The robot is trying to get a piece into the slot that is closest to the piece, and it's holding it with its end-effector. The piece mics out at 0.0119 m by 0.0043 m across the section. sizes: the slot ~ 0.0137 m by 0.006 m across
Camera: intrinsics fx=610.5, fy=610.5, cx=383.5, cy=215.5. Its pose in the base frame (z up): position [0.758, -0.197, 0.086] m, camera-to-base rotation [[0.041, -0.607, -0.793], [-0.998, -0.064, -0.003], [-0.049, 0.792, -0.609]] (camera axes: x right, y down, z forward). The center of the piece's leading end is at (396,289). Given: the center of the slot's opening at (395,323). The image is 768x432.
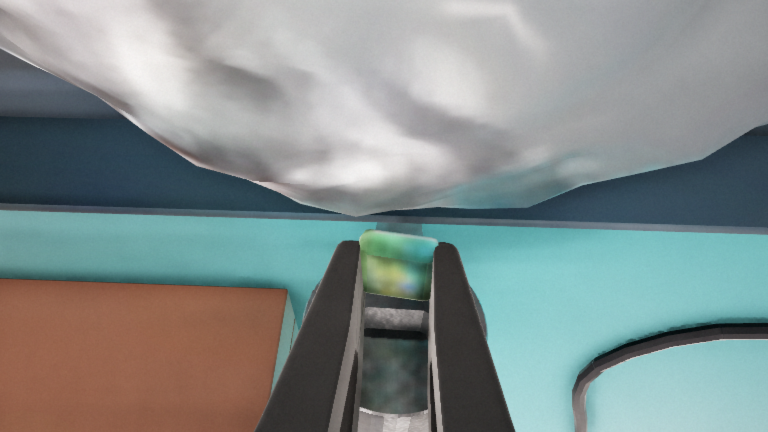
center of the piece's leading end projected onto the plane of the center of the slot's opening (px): (392,327)
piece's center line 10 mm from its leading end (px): (398,255)

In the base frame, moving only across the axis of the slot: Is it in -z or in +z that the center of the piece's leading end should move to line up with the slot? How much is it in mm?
0.9 mm -z

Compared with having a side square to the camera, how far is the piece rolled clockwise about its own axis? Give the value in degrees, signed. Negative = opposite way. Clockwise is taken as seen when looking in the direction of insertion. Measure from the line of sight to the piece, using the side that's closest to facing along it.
5
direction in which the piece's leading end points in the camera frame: [-0.02, 0.60, 0.80]

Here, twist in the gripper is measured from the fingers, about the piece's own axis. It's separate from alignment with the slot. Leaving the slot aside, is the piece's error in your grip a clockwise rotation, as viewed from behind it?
Yes

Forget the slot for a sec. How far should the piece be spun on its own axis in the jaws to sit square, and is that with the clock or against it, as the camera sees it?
6 degrees against the clock

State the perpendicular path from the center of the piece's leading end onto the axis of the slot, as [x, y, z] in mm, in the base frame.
[0.0, -0.5, -0.9]
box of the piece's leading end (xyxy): [359, 274, 433, 304]

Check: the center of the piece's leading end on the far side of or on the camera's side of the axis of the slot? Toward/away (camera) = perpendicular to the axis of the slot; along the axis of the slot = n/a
camera's side

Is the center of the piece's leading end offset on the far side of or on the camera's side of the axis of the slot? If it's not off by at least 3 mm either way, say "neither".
neither

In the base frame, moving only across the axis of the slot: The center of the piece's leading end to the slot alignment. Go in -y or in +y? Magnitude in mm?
0.5 mm -y

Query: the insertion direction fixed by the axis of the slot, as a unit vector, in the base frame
[-1.00, 0.00, 0.00]

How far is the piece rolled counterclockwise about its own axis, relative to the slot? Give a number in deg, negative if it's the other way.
-6
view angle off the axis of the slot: 28 deg
